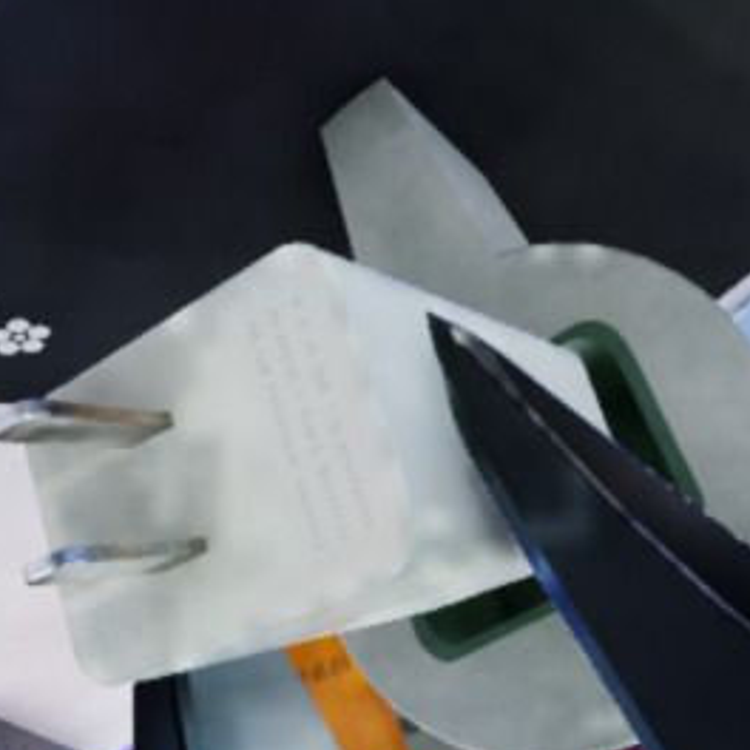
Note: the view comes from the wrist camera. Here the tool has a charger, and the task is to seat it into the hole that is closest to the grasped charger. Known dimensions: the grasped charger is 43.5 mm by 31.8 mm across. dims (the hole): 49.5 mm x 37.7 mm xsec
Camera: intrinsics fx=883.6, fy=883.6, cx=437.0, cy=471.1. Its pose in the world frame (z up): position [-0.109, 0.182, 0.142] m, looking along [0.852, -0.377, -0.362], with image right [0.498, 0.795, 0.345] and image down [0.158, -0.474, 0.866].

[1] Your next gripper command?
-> Swing the charger's back end 7 degrees up in the image and 4 degrees farther from the camera, pivoting on its leading end. Turn it 7 degrees counterclockwise, as seen from its back end. Then slide it straight in.
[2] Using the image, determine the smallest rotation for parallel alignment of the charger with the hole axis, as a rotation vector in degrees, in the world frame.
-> [0, -8, -2]
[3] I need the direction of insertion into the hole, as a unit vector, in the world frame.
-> [1.00, 0.00, 0.00]
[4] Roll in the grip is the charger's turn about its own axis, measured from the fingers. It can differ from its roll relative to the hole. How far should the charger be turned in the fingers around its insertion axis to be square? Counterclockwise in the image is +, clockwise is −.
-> 10°
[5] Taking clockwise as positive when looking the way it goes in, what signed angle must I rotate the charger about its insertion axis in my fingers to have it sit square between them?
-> -10°
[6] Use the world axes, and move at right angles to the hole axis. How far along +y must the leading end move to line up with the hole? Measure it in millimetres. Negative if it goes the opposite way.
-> 0
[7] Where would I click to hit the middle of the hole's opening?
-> [516, 491]
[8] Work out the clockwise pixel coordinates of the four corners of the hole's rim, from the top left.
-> [368, 464], [597, 322], [700, 525], [438, 654]
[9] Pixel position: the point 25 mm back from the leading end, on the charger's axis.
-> [411, 482]
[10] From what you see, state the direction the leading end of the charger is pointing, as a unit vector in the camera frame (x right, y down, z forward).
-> [0.47, 0.02, 0.88]
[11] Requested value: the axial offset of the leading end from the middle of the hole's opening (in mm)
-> 9
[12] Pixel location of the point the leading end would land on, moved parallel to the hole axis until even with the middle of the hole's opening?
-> [514, 491]
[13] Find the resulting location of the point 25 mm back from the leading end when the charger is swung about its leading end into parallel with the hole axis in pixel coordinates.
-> [406, 456]
